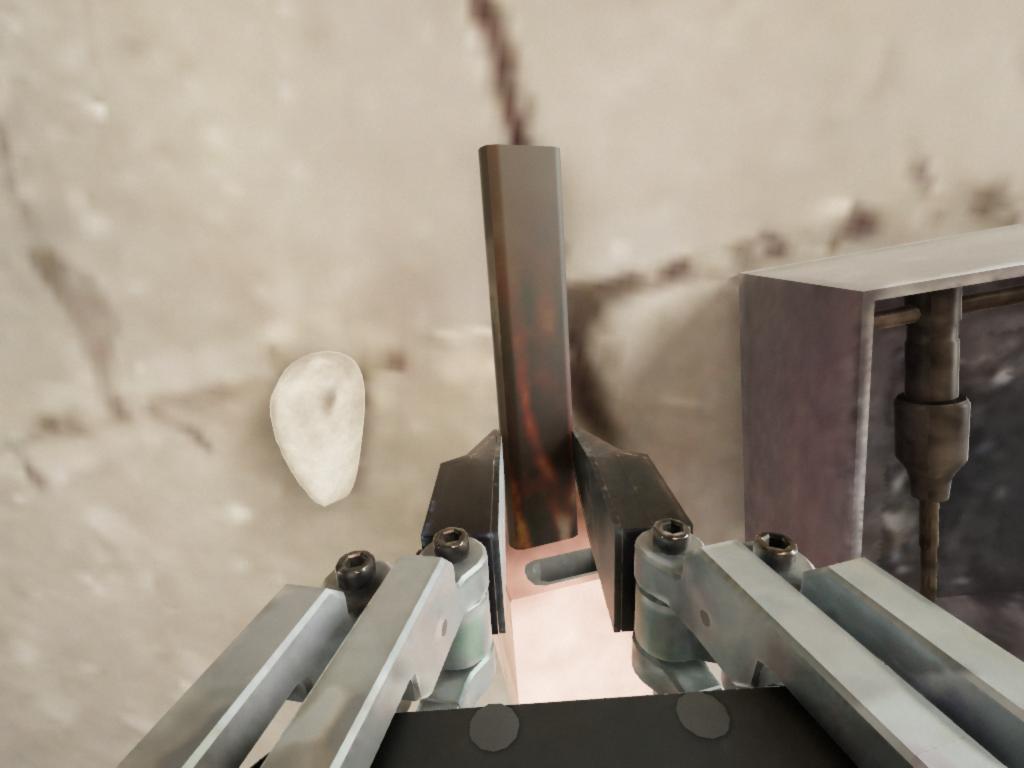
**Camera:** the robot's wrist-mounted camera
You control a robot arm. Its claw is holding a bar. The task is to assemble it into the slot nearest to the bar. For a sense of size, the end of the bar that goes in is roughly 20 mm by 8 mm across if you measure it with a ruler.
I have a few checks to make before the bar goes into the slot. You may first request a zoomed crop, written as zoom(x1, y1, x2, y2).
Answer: zoom(430, 320, 790, 680)
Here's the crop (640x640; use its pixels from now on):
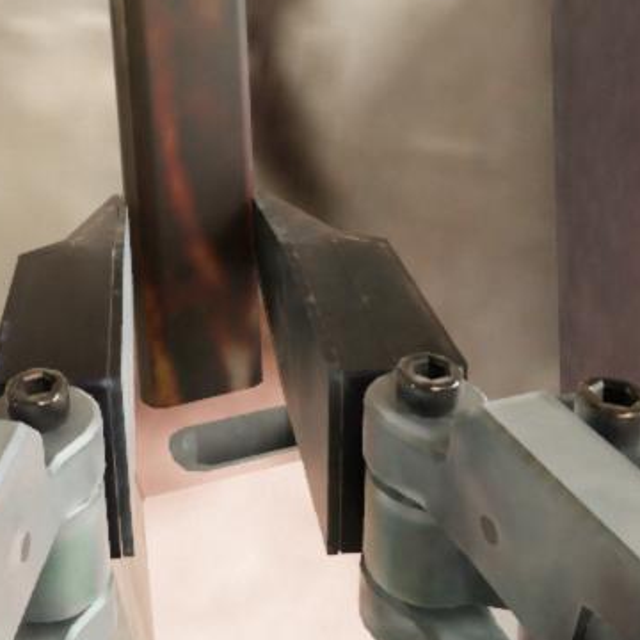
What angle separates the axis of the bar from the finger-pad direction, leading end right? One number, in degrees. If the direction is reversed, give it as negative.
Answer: 1
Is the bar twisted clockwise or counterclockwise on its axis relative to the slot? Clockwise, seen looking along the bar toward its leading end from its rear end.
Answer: Counterclockwise
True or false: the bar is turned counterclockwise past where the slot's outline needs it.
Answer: True
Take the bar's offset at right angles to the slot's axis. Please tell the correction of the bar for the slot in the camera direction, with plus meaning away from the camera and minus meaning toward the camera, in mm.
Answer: -6.3 mm
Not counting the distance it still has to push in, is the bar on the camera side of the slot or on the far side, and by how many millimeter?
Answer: On the far side, 6.3 mm.
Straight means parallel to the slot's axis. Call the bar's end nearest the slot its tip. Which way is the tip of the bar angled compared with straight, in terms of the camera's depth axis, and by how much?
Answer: Toward the camera, 5°
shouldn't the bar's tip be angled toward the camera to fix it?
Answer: no
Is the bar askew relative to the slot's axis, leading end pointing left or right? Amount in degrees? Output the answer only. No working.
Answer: 0°
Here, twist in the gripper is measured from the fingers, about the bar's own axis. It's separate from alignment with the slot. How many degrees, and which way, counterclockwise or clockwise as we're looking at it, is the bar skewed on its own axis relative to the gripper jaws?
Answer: 19 degrees counterclockwise
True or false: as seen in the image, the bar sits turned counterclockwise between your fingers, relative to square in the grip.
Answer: True
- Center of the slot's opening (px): [251, 435]
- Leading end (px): [201, 386]
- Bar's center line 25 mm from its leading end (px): [192, 233]
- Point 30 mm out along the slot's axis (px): [244, 253]
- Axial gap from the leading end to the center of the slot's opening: 4.5 mm
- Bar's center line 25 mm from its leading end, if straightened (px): [192, 239]
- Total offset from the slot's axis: 9.7 mm
